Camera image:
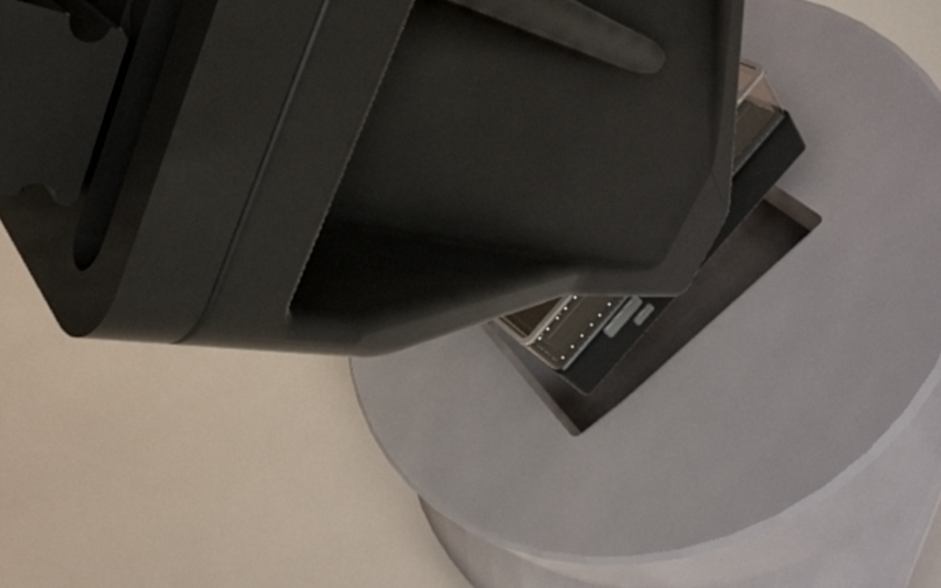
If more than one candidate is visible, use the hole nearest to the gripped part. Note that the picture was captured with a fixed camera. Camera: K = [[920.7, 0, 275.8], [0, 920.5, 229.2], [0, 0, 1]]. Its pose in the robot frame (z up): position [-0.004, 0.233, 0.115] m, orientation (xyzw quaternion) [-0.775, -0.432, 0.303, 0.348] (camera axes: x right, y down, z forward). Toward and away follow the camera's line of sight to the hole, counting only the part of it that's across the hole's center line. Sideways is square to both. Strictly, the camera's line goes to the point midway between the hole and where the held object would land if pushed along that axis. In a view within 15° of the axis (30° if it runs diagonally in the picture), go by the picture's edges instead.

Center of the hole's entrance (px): [596, 242]
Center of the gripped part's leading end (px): [582, 204]
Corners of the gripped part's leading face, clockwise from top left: [577, 46], [811, 147], [589, 399], [408, 247]
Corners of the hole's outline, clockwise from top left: [423, 258], [612, 75], [828, 220], [576, 441]
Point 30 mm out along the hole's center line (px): [500, 139]
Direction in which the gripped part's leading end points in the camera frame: [0.63, 0.45, 0.63]
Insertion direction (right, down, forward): [0.63, 0.45, 0.63]
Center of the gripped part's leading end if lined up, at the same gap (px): [570, 214]
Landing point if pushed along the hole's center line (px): [608, 232]

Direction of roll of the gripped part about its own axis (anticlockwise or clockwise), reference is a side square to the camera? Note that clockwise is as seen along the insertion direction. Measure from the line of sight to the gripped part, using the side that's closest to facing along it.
Anticlockwise

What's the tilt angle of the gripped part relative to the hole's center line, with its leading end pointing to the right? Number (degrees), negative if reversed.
0.3

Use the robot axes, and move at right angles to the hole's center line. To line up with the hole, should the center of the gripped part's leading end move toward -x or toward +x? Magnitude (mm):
0 mm

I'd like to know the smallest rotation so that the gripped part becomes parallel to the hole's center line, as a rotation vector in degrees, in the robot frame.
[0, 0, 0]

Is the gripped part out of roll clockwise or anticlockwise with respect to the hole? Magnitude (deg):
7.6 degrees anticlockwise

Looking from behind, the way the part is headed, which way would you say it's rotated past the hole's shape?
Counterclockwise.

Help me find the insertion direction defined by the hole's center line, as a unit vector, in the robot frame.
[0.00, 0.56, -0.83]

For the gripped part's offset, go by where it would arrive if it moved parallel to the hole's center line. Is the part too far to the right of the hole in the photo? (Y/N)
Y

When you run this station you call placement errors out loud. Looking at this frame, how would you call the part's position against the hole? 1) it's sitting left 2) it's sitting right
2
